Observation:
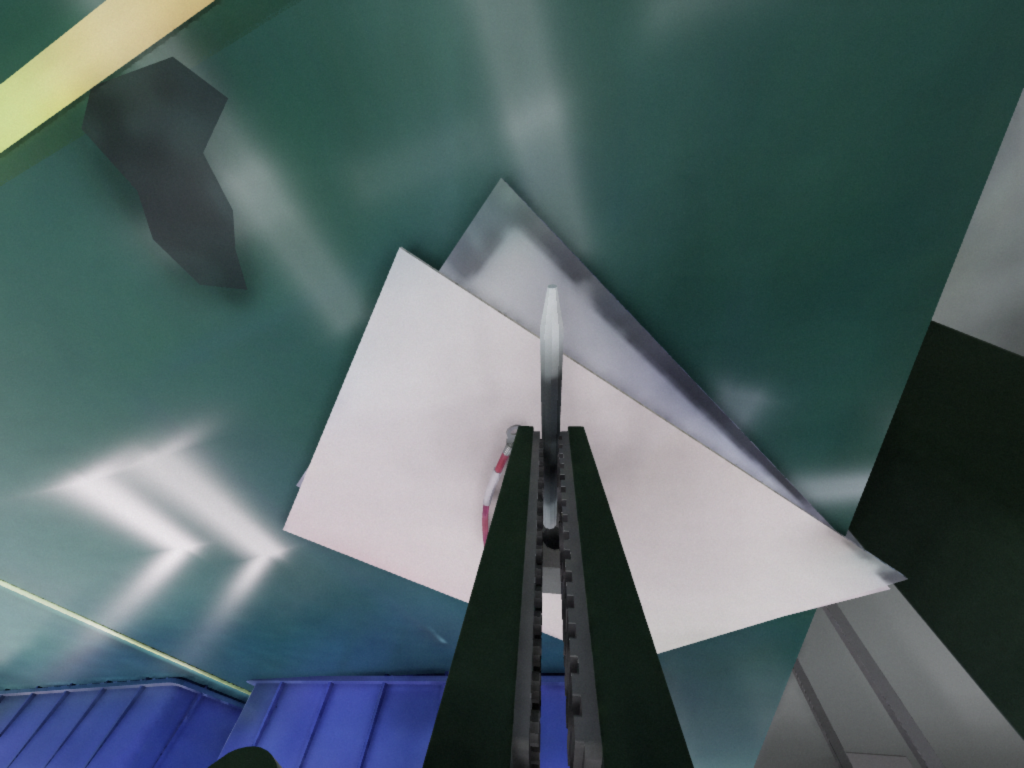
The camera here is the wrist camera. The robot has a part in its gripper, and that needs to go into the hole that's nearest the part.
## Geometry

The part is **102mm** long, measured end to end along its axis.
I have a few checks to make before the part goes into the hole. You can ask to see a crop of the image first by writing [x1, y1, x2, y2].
[470, 470, 610, 610]
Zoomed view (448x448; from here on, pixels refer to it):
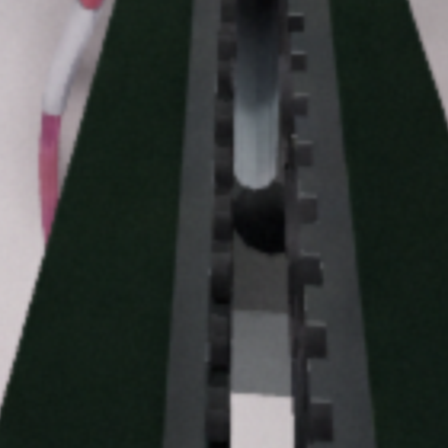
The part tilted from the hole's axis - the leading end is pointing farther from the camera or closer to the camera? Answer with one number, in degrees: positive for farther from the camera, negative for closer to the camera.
+7
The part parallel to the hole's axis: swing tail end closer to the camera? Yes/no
no
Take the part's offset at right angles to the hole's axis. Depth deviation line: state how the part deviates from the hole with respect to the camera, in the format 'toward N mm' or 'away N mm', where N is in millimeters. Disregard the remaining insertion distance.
toward 6.6 mm
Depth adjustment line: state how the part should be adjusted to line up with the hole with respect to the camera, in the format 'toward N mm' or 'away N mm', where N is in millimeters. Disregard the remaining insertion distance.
away 6.6 mm
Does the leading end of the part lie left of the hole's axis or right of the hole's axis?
left
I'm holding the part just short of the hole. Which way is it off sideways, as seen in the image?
Left.
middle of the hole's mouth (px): (270, 216)
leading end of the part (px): (254, 171)
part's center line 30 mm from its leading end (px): (256, 41)
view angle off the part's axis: 26°
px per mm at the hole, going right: 7.0
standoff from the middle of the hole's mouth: 20.6 mm
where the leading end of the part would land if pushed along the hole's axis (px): (251, 259)
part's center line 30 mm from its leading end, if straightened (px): (261, 13)
